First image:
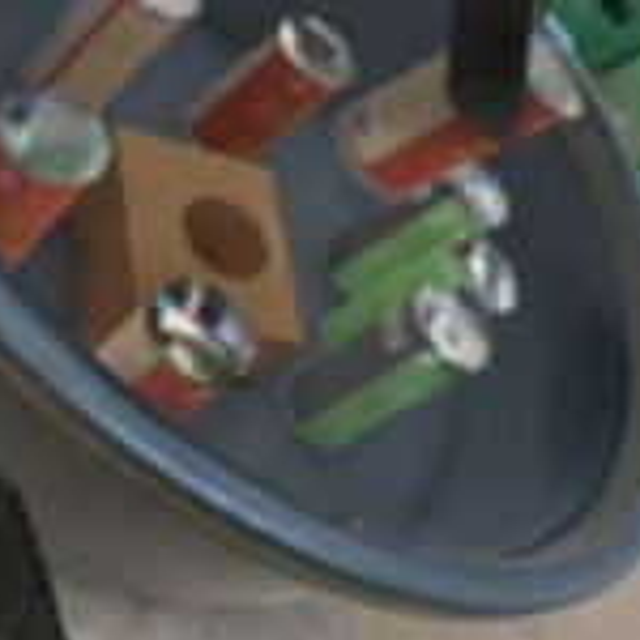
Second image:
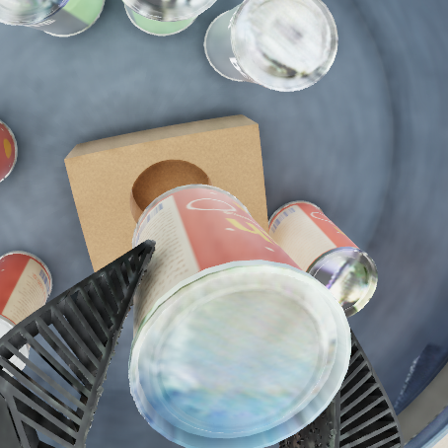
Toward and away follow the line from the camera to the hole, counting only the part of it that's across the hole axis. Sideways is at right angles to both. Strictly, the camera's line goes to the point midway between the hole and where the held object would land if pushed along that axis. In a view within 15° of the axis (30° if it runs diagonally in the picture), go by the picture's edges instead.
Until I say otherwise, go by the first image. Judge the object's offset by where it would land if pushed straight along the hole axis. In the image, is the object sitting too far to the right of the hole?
Yes
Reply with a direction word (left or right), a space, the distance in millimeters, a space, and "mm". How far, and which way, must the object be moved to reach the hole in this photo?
left 10.9 mm
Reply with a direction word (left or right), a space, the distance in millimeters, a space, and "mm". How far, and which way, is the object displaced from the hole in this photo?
right 10.9 mm
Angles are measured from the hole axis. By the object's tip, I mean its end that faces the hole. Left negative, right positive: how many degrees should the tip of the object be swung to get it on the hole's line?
5°
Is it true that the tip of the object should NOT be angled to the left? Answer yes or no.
yes
